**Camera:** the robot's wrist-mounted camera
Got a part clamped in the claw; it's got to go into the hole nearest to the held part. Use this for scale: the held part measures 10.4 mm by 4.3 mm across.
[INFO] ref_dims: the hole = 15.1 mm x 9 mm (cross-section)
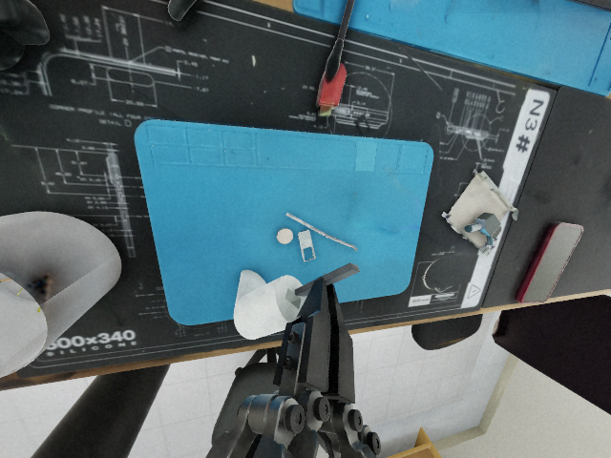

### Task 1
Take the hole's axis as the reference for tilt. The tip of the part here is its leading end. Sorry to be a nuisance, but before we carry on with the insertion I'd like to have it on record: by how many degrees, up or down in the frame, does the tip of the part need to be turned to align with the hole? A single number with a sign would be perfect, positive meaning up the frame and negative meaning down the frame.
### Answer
+1.8°
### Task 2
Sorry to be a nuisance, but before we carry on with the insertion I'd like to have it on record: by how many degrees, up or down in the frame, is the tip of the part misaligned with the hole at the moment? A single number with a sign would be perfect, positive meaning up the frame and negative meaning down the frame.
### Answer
-1.8°
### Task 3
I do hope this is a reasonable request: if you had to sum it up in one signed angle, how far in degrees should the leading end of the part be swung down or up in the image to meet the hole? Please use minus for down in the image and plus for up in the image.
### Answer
+1.8°
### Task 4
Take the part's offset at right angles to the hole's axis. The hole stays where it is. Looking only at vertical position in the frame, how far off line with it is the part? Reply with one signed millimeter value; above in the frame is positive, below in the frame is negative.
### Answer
+2 mm
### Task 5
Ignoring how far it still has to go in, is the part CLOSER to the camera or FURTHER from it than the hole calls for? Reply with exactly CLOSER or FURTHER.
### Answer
FURTHER
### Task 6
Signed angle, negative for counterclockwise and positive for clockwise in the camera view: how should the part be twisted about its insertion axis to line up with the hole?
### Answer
26.3°
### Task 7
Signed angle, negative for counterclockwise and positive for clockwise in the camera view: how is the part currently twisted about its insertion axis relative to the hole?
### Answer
-26.3°
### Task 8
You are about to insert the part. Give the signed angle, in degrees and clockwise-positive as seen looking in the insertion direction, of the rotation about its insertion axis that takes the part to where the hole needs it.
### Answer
+26.3°
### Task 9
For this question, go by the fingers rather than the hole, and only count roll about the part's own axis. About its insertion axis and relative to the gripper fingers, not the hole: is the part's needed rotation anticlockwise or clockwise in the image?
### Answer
clockwise
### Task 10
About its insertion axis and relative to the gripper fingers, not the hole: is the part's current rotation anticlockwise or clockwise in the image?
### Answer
anticlockwise
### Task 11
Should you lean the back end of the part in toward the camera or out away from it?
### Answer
away
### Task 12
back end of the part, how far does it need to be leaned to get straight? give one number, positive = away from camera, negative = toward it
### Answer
+2.9°
